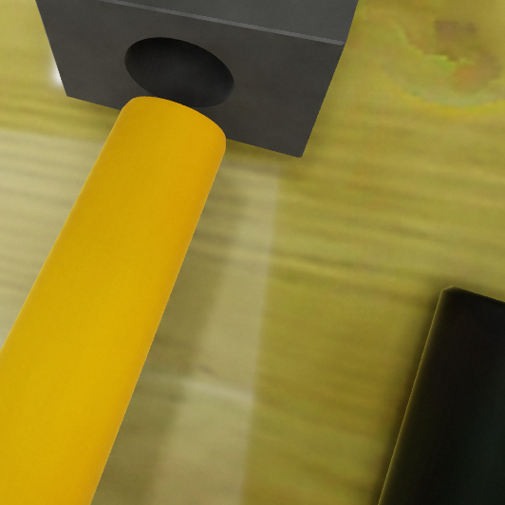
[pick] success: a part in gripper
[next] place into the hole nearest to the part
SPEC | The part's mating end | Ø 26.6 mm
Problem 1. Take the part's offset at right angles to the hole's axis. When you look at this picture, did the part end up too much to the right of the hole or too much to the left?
right
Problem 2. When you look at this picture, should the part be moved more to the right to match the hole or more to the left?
left
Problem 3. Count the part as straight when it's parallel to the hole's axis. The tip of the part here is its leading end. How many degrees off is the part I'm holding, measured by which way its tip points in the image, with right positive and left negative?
2°
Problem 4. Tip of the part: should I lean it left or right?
Left.
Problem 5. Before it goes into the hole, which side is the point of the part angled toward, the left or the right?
It's angled toward the right.
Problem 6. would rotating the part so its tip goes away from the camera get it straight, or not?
yes
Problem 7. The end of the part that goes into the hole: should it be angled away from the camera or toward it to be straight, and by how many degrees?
Away from the camera, 8°
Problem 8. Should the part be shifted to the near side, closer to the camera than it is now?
No
